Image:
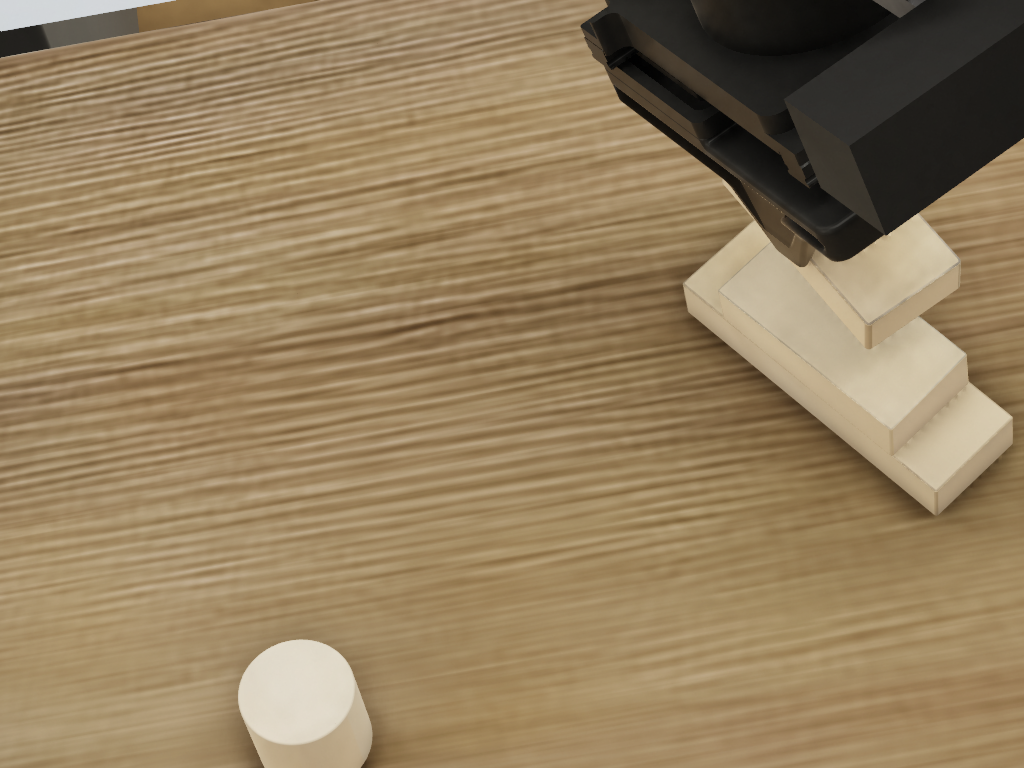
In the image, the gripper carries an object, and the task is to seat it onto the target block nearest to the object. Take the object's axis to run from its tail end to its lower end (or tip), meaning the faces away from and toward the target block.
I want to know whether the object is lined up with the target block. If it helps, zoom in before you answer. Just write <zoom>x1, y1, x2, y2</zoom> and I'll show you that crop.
<zoom>554, 20, 1024, 490</zoom>
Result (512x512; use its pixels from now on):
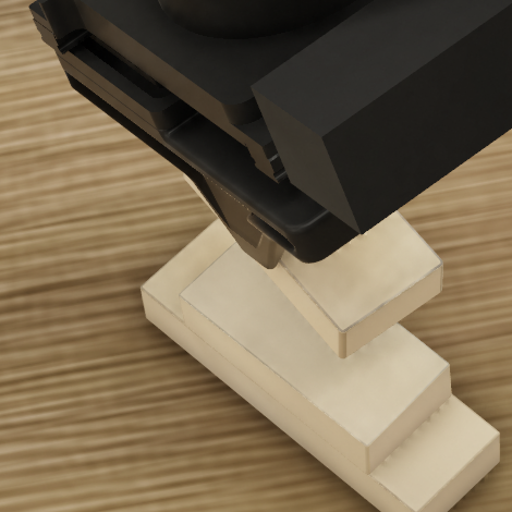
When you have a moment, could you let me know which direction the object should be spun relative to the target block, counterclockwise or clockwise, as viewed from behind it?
Counterclockwise
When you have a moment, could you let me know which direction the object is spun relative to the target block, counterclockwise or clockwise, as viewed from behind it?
Clockwise
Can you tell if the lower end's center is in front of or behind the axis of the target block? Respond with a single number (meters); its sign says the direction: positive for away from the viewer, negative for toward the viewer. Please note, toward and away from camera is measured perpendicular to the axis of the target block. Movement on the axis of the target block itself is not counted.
+0.0115
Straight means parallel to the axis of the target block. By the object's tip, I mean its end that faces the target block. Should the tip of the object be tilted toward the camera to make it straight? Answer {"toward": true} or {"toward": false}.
{"toward": true}
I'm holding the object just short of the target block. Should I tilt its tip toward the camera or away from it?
Toward the camera.
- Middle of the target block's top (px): (313, 329)
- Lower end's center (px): (311, 232)
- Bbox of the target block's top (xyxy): [175, 214, 454, 448]
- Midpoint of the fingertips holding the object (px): (318, 218)
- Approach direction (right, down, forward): [0.11, 0.48, 0.87]
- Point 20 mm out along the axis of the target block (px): (310, 286)
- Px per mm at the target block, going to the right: 4.2
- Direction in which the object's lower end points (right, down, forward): [0.07, 0.42, 0.90]
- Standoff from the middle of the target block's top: 0.0251 m
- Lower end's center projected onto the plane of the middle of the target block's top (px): (316, 286)
